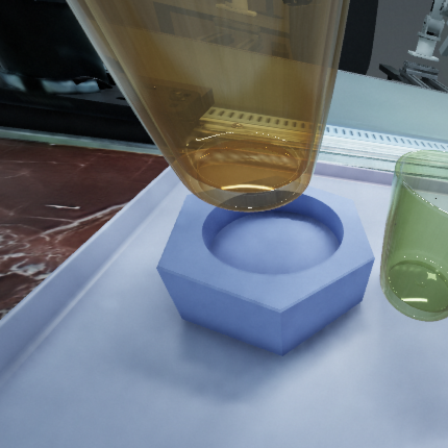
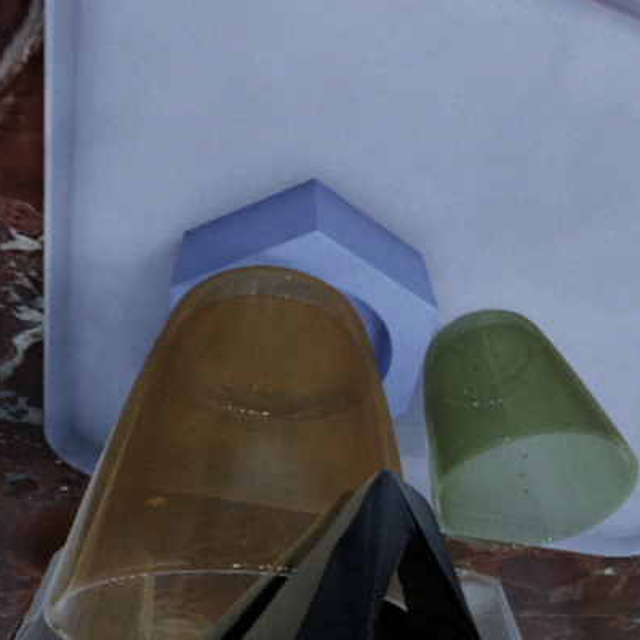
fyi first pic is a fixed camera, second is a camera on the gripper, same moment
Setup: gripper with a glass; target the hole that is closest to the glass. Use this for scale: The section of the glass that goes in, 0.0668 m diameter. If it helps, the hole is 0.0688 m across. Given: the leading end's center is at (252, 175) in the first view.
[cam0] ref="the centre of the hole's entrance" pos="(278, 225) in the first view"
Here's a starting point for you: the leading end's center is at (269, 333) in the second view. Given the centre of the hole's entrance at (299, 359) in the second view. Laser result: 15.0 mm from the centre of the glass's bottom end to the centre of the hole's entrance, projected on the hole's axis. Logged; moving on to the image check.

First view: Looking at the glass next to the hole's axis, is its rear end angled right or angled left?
Left
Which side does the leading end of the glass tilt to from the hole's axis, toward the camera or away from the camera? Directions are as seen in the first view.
Away
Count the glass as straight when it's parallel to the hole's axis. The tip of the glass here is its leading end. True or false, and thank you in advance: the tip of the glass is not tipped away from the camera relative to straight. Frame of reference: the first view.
False
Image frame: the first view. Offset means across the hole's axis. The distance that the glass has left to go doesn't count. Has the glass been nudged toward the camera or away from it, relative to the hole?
Away from it
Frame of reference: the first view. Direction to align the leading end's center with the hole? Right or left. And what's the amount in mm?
11.0 mm right
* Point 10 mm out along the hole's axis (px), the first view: (277, 209)
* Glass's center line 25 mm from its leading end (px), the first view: (244, 129)
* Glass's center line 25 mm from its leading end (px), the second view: (263, 395)
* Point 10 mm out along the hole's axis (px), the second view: (300, 377)
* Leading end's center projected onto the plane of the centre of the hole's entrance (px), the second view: (270, 305)
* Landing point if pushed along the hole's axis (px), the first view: (254, 199)
